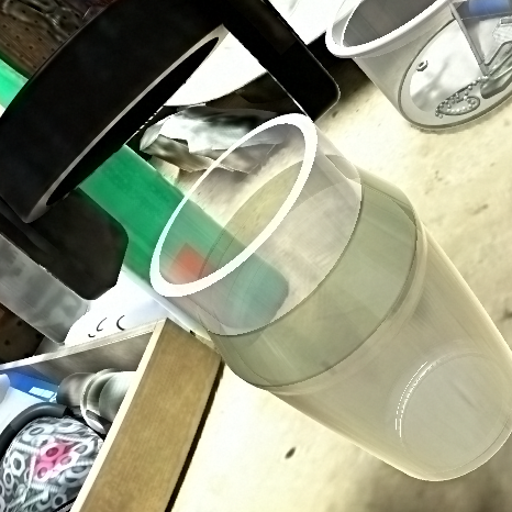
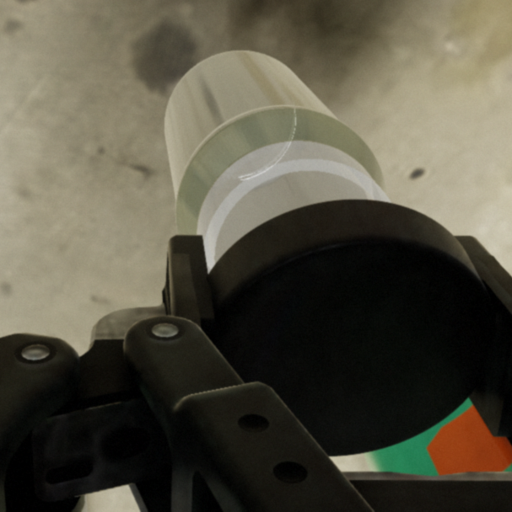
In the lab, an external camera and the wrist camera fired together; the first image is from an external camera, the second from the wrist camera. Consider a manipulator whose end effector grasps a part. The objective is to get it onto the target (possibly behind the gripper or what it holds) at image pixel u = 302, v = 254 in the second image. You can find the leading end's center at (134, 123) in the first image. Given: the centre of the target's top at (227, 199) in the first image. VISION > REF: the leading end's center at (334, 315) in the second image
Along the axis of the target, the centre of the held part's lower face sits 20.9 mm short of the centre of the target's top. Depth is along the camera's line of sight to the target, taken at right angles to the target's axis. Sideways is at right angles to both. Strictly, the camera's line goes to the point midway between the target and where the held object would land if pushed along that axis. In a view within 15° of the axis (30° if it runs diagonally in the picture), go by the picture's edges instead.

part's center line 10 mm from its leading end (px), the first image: (94, 82)
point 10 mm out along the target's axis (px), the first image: (186, 163)
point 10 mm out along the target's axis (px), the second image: (313, 276)
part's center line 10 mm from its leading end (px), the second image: (346, 354)
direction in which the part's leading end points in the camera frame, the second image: [-0.03, -0.56, 0.83]
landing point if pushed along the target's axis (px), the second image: (309, 265)
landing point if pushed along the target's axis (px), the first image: (220, 198)
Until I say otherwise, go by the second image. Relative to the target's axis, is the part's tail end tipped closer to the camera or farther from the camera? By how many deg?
11° farther
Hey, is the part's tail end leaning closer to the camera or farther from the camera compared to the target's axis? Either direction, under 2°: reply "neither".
farther
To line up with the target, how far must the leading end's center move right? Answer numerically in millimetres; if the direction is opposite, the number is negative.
-0.2
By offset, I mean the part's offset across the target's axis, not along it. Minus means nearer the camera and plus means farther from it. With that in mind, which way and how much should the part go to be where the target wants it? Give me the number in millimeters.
-2.9 mm
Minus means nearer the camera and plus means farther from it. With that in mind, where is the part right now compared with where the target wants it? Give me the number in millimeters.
+2.9 mm
